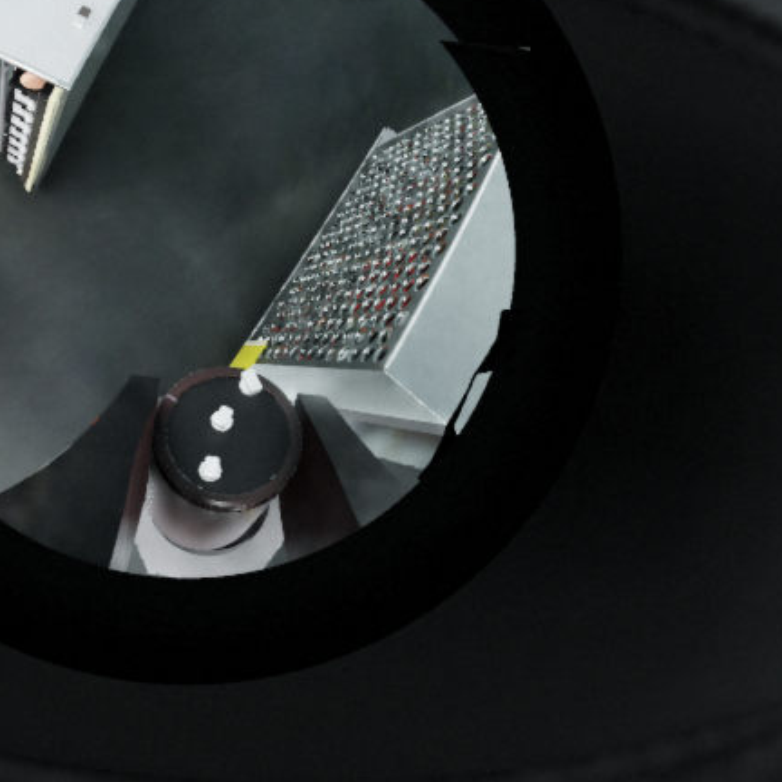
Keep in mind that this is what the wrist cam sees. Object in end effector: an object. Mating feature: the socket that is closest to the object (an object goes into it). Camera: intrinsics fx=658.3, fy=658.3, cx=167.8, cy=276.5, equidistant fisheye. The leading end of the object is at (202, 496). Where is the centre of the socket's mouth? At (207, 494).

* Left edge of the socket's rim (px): (145, 493)
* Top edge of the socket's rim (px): (207, 432)
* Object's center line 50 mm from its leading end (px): (229, 433)
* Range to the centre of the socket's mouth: 17.8 cm
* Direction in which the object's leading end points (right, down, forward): [-0.05, 0.54, 0.84]
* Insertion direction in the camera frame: [0.22, 0.26, 0.94]
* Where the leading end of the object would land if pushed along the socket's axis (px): (206, 495)

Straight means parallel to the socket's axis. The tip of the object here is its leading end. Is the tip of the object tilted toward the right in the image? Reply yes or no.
no

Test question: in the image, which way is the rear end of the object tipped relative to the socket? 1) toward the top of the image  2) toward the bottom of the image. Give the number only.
1

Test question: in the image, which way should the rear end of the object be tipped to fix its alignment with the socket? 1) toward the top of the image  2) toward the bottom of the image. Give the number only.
2

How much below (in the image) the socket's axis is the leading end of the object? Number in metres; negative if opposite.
0.000
